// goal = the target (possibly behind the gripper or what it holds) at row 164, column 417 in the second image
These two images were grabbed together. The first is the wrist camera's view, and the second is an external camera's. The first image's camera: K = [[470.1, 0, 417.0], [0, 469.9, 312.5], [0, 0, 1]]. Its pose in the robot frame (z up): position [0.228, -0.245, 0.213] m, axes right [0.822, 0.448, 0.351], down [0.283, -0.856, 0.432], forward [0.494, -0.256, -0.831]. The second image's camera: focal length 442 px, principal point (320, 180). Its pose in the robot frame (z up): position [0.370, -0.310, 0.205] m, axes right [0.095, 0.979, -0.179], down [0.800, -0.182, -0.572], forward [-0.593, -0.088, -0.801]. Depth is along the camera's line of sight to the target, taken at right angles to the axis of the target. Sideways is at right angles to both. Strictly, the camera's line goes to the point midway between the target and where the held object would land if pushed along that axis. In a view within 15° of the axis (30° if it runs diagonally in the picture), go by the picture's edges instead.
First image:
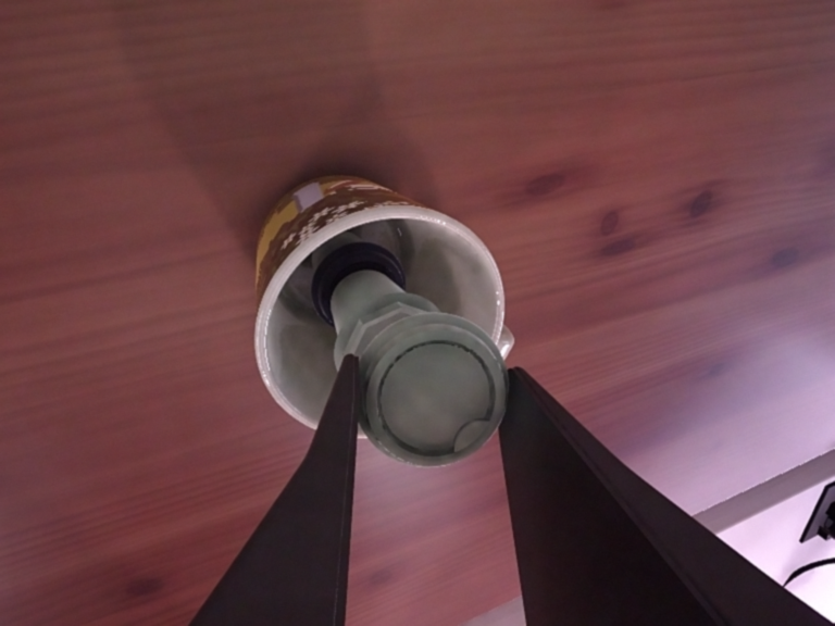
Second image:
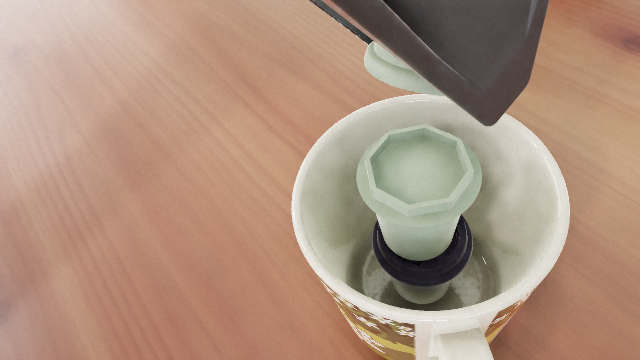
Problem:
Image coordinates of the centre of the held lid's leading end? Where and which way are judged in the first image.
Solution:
(431, 389)
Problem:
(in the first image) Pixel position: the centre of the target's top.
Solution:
(397, 354)
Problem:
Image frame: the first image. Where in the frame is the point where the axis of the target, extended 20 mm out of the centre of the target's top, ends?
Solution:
(422, 394)
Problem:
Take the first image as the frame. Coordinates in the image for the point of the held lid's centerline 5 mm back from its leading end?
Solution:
(435, 396)
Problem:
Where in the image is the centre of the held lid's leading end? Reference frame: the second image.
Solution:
(440, 64)
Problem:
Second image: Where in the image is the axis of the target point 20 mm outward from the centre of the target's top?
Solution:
(417, 115)
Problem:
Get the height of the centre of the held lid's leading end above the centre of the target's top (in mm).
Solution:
30
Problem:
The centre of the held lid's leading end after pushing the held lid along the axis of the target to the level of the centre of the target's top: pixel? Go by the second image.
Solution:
(436, 144)
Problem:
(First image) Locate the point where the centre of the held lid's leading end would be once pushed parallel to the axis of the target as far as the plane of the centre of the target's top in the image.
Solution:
(391, 329)
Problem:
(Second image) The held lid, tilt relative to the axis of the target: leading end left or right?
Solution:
Left
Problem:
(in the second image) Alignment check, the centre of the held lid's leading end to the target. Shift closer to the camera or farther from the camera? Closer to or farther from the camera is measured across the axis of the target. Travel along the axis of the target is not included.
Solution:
Closer
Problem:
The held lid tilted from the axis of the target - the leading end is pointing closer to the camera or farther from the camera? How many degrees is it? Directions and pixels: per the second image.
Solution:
20.8 degrees closer
